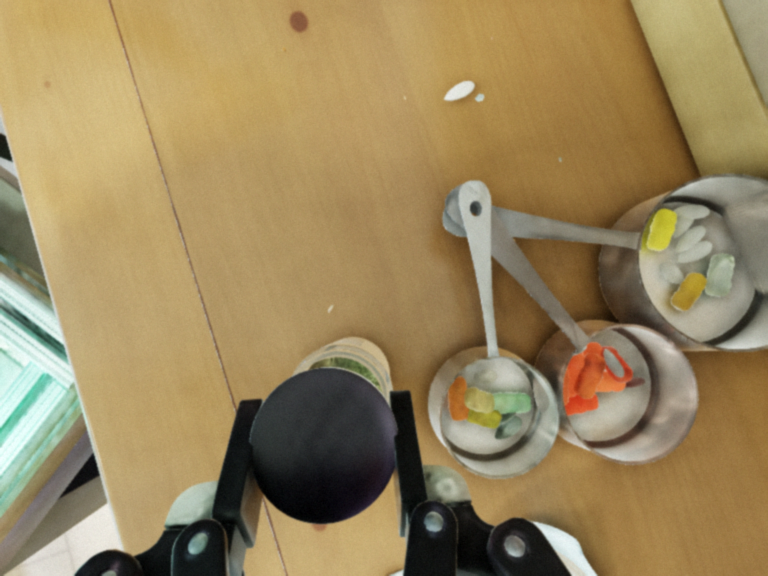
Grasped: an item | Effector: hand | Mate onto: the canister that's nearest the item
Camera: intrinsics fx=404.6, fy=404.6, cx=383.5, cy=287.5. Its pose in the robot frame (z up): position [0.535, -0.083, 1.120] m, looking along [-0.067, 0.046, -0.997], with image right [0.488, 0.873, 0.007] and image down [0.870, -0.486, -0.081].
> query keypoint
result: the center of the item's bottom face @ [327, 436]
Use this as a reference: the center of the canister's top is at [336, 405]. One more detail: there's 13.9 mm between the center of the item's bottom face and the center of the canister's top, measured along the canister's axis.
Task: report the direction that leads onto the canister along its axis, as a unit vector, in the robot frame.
[0.00, 0.00, -1.00]

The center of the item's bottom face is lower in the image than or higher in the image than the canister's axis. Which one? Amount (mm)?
7.0 mm lower

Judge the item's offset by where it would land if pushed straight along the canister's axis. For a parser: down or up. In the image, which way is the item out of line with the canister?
down

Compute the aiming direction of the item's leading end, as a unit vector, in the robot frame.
[0.07, -0.09, -0.99]

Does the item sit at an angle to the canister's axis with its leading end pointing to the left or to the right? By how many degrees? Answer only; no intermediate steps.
2 degrees left

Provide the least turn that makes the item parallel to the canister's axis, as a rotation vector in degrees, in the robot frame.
[5, 4, 0]

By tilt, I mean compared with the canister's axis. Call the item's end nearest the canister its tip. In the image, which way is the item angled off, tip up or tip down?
Tip down

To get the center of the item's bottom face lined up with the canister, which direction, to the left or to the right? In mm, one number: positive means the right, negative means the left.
1.2

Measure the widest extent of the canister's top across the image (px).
110

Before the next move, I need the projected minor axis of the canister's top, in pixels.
105

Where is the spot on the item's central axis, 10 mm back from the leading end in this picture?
[325, 442]

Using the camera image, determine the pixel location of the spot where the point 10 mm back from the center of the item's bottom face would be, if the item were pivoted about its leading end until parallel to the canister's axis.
[323, 445]

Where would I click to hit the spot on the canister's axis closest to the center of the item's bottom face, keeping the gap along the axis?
[331, 414]

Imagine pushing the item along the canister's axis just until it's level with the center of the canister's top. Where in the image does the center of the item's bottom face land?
[333, 425]
